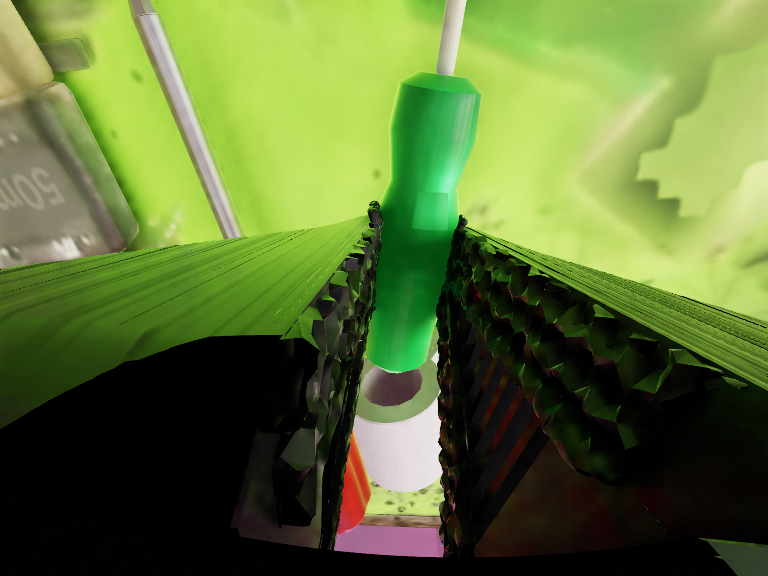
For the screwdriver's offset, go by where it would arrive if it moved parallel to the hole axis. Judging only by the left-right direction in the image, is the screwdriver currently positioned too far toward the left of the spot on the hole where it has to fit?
No
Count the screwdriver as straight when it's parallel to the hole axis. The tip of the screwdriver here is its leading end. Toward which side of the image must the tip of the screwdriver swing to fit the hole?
Right
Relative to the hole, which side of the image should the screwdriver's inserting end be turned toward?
Right
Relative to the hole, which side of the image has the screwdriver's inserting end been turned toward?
Left
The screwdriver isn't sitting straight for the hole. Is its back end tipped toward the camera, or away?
Toward
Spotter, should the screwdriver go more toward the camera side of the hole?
No
